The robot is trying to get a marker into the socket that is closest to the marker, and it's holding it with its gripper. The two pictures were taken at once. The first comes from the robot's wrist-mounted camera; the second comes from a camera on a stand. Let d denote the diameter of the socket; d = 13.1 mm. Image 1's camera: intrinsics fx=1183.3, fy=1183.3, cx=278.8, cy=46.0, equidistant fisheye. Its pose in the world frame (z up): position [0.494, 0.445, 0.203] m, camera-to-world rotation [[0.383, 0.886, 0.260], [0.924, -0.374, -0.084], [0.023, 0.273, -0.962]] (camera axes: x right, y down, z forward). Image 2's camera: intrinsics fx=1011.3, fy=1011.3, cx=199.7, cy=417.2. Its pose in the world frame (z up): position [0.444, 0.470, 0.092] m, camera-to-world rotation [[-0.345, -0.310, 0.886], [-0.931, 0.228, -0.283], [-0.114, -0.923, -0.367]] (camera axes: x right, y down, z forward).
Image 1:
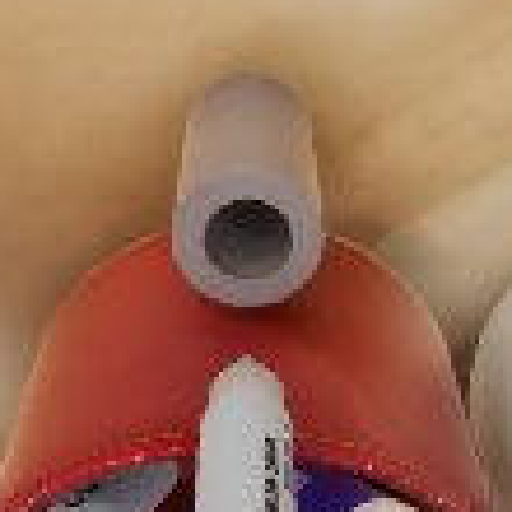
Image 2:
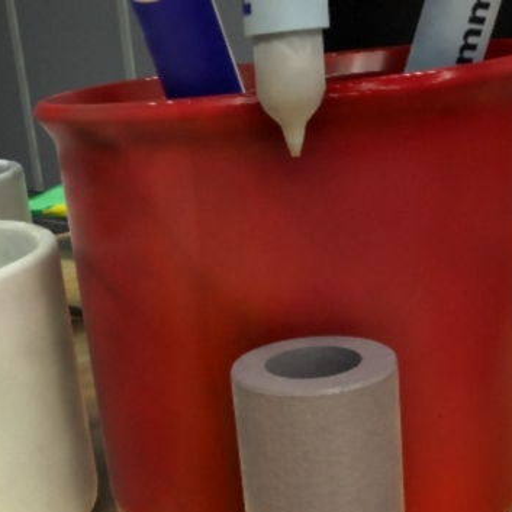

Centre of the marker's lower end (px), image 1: (247, 358)
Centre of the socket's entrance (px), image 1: (247, 240)
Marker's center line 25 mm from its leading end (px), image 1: (245, 481)
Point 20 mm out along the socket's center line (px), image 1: (247, 305)
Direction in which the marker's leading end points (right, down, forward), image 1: [-0.02, -0.31, 0.95]
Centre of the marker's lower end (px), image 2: (295, 156)
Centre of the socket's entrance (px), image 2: (312, 361)
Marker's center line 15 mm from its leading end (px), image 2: (286, 32)
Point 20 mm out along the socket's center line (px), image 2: (301, 213)
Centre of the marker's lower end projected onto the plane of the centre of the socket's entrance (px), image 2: (311, 352)
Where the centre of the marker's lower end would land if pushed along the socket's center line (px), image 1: (247, 265)
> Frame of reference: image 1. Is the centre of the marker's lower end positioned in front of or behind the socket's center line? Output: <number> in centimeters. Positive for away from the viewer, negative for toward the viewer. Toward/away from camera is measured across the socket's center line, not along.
0.41
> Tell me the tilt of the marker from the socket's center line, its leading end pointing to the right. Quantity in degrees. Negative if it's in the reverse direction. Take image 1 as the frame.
0.4
